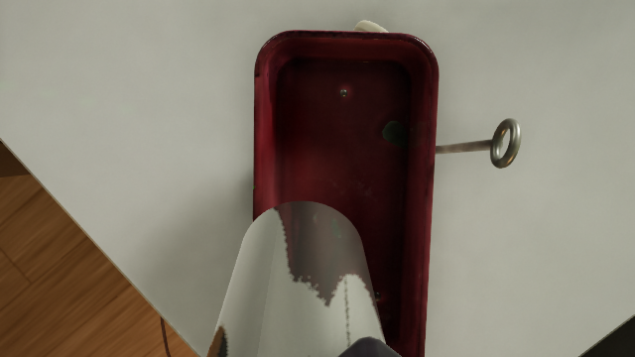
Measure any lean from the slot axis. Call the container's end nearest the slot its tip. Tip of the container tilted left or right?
Left
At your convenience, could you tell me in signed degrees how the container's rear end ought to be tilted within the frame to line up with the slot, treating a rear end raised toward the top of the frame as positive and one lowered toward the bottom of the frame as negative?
+14.5°
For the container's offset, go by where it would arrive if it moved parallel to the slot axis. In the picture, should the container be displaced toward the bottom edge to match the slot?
No
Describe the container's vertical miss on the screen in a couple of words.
Too far down
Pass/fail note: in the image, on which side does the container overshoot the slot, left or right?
Left
